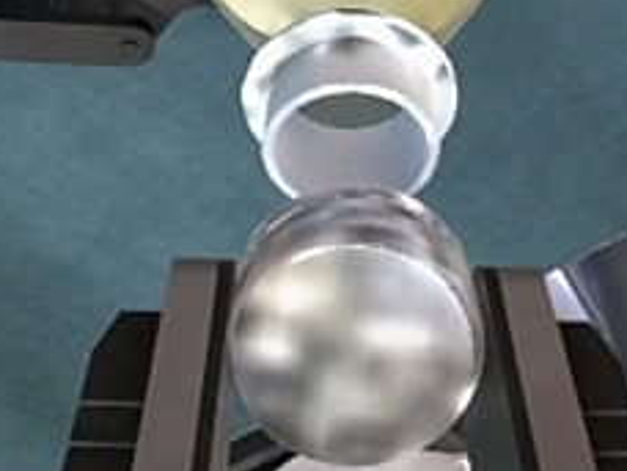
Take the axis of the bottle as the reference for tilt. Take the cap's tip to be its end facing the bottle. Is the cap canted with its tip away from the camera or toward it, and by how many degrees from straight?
Tip away from the camera, 24.1°
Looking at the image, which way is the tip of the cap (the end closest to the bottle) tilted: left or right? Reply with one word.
left
